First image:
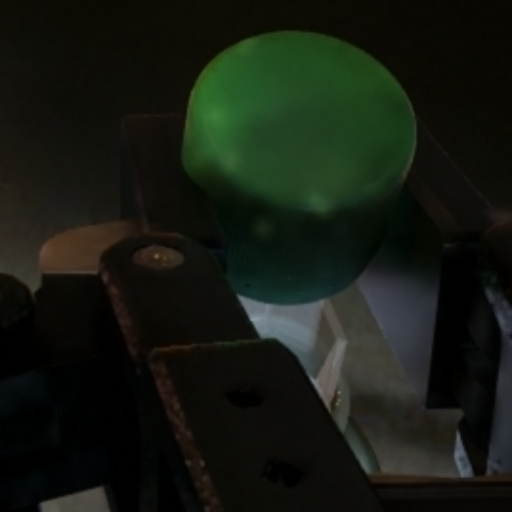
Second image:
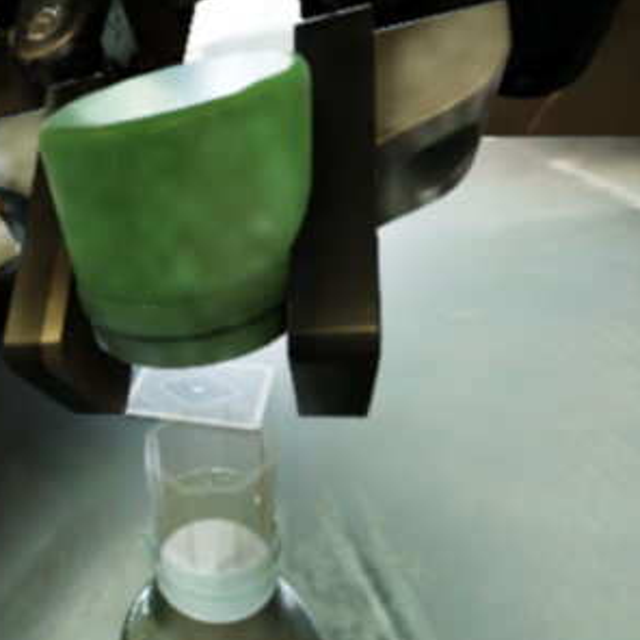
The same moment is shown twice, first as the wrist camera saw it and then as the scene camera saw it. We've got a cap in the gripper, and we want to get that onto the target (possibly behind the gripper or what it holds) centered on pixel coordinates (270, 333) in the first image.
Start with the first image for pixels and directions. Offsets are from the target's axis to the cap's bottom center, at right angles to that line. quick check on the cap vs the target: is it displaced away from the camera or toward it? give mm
away from the camera, 3.4 mm
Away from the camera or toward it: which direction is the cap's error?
Away from the camera.
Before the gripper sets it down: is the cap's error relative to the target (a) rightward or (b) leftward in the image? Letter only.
b
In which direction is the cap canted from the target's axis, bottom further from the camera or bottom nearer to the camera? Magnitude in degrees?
nearer, 1 degree
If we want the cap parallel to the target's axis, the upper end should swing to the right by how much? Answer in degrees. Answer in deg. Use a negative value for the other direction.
-4
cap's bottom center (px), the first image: (275, 217)
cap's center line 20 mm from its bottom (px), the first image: (299, 127)
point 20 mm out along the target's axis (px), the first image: (279, 265)
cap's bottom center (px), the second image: (196, 307)
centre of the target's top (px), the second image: (208, 444)
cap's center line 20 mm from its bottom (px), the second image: (168, 121)
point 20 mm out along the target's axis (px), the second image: (201, 334)
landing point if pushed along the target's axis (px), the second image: (207, 462)
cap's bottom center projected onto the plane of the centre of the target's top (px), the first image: (264, 310)
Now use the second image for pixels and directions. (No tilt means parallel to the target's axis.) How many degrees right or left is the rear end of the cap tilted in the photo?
4° left.
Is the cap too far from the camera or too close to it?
Too close to the camera, by 3.6 mm.
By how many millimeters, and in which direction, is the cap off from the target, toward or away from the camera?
3.6 mm toward the camera
